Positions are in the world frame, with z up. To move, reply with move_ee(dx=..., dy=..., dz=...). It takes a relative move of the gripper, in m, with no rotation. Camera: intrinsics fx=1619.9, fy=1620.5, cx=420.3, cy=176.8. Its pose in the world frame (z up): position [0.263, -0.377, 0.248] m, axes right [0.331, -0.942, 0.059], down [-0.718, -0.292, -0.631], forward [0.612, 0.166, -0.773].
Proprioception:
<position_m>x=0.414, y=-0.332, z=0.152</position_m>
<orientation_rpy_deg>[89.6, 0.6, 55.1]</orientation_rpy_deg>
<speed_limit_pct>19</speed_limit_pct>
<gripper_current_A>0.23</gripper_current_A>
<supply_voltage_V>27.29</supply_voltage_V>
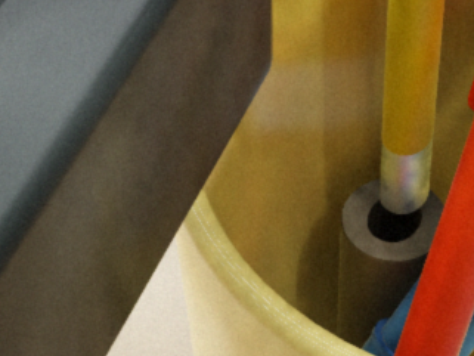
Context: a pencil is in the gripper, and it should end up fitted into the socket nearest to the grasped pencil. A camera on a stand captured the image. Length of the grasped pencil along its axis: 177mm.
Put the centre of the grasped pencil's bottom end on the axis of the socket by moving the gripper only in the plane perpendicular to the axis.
move_ee(dx=-0.004, dy=0.000, dz=0.000)
